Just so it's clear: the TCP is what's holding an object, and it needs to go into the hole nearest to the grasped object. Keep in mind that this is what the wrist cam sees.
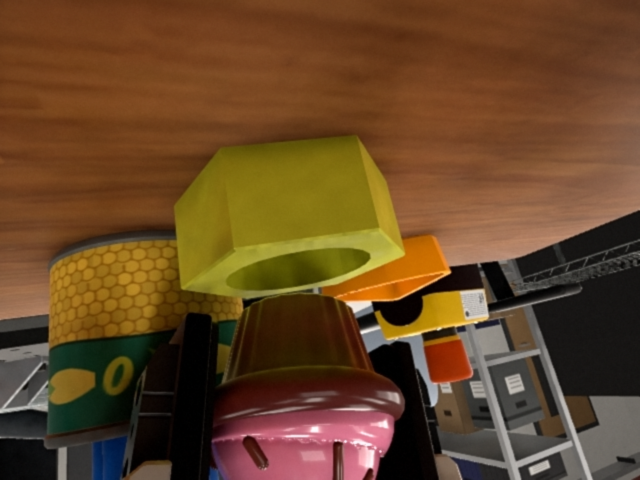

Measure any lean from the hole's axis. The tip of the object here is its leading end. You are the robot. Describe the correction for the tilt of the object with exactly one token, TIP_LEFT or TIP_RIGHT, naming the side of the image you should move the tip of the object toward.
TIP_LEFT

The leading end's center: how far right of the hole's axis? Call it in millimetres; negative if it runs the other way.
-2.9

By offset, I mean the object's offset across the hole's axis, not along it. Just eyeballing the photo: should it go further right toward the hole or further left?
It should go further right.

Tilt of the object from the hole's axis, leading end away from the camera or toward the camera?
Away

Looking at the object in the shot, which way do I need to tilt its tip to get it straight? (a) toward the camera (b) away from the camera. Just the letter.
a

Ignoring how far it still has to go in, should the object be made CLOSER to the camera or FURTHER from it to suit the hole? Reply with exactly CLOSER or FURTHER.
CLOSER

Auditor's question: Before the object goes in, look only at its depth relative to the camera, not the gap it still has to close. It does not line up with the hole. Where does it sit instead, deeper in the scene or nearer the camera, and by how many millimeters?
Deeper in the scene, 8.7 mm

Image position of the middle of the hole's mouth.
[299, 272]

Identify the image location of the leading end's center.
[296, 316]

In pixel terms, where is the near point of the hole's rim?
[297, 251]

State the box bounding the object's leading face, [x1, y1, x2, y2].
[238, 291, 353, 337]

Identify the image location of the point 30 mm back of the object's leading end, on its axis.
[301, 430]

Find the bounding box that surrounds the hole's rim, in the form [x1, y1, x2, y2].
[225, 247, 370, 290]

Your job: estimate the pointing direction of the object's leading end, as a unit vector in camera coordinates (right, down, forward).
[-0.08, -0.83, 0.55]

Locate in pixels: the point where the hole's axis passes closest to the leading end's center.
[306, 311]

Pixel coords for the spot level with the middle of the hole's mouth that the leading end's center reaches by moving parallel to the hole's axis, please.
[290, 280]
